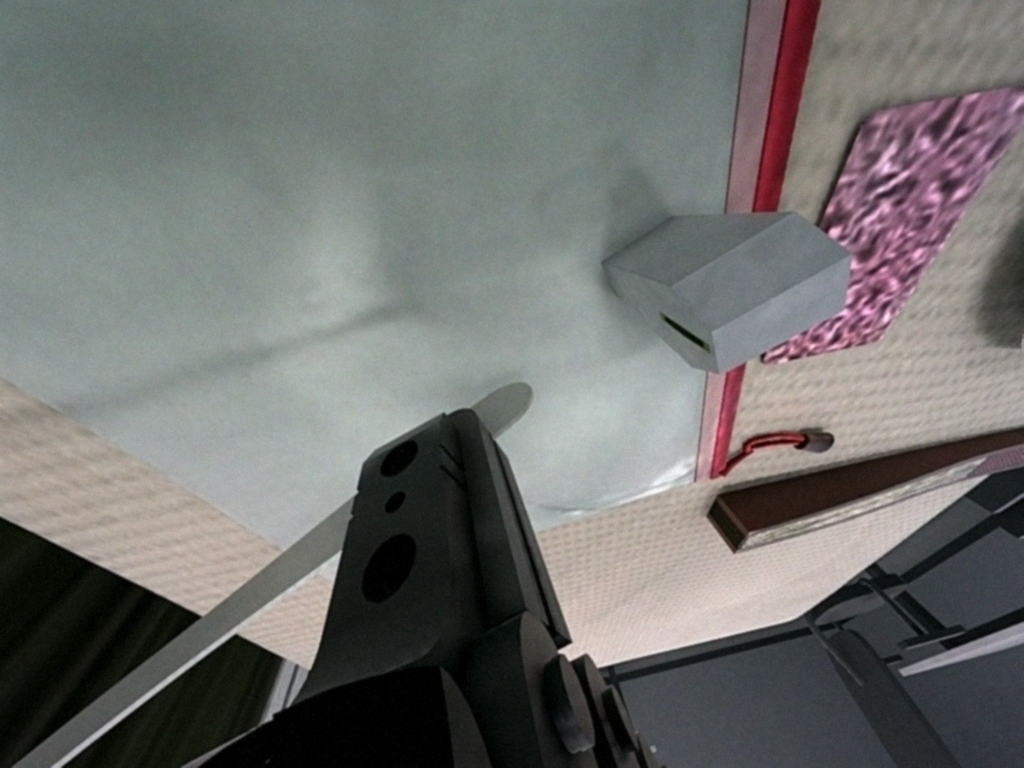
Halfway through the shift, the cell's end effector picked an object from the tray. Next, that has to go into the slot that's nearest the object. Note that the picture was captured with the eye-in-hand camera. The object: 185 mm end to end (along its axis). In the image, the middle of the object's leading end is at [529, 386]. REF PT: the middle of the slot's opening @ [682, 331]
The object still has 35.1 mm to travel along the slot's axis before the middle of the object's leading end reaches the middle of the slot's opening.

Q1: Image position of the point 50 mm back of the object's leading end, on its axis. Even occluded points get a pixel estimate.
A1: [336, 534]
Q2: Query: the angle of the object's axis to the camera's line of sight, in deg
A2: 78 degrees
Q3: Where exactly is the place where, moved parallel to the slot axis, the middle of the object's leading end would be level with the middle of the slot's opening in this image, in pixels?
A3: [674, 301]
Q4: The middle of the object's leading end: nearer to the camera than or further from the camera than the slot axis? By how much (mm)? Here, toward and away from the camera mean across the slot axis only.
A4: Nearer, 5.2 mm
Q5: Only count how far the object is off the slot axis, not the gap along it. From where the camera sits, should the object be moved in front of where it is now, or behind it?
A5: behind
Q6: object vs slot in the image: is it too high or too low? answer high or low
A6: high
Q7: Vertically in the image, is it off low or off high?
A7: High
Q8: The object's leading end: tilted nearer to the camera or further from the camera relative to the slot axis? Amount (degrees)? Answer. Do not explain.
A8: Further, 20 degrees
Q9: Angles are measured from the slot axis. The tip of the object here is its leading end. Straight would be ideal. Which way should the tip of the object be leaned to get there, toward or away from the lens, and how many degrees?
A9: Toward the lens, 20°
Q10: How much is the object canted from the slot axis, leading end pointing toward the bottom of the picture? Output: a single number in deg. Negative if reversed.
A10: -8
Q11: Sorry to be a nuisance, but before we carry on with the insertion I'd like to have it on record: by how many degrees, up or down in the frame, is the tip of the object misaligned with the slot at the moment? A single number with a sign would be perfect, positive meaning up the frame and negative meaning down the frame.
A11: +8°
